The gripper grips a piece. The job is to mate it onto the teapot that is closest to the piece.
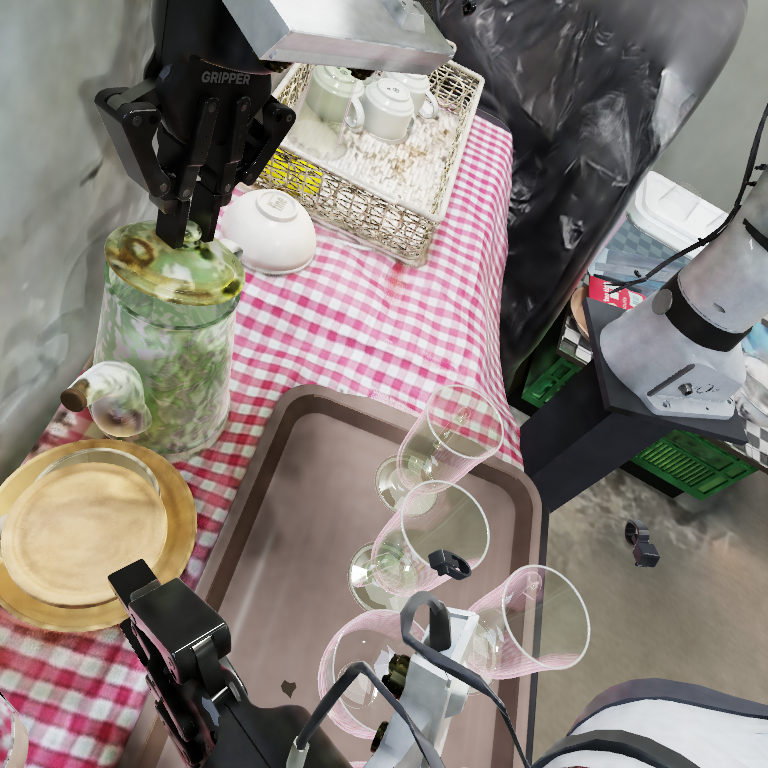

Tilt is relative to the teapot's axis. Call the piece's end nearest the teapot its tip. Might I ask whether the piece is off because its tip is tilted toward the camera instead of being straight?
Yes
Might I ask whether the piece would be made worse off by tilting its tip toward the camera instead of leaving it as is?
Yes
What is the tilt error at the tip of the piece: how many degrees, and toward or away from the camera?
12° toward the camera
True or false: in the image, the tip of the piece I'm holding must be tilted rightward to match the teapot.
True
